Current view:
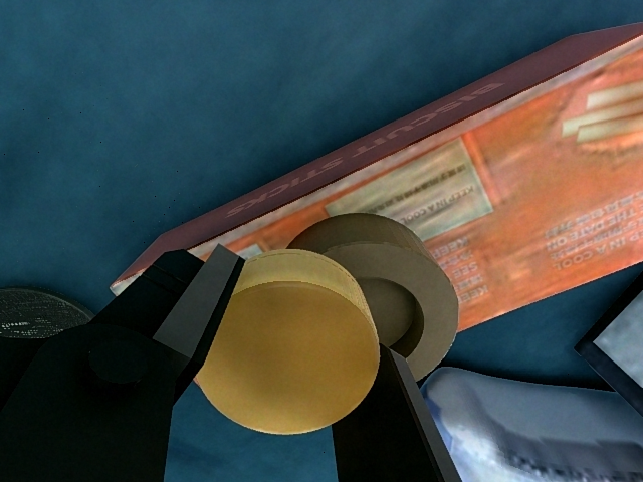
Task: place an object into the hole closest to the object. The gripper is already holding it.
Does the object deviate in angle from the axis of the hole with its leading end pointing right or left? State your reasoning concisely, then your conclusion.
Leading end at (290,321)
10 mm back along its center line: (289,345)
If it were straight, that would be at (288,348)
The difference has a component of 1.6 px right
At about 4.37 px/mm, that's 1.6 / 4.37 = 0.4 mm
Its back end leans asin(0.4 / 10) = 2° that way, so its leading end points left
Answer: left
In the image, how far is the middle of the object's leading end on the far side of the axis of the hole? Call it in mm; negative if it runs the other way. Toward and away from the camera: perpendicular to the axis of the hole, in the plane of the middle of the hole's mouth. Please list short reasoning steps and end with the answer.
Leading end at (290,321), hole at (363,329)
Gap along the axis ≈ 22.1 mm
Pushed straight in, it lands at (294,277)
Its miss has a component of 58.5 px towards the camera
Scale that way ≈ 2.53 px/mm
Offset = 58.5 / 2.53 = 23.1 mm
Answer: -23.1
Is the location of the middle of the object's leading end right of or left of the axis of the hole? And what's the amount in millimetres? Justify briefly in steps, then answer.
Leading end at (290,321), hole at (363,329)
Gap along the axis ≈ 22.1 mm
Pushed straight in, it lands at (294,277)
Its miss has a component of 63.9 px left
Scale that way ≈ 3.05 px/mm
Offset = 63.9 / 3.05 = 21.0 mm
Answer: left, 21.0 mm
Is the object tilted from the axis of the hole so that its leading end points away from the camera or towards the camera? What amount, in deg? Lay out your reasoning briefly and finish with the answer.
Leading end at (290,321)
10 mm back along its center line: (289,345)
If it were straight, that would be at (288,348)
The difference has a component of 3.4 px towards the camera
At about 3.44 px/mm, that's 3.4 / 3.44 = 1.0 mm
Its back end leans asin(1.0 / 10) = 6° that way, so its leading end points away from the camera
Answer: away, 6°
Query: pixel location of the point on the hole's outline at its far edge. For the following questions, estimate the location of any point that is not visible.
(365,375)
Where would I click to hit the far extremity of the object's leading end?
(299,383)
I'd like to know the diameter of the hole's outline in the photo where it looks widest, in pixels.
123 px
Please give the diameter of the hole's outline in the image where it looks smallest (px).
97 px
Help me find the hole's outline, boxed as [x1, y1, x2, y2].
[302, 277, 424, 375]
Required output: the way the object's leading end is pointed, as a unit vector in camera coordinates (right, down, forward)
[-0.06, -0.32, 0.95]
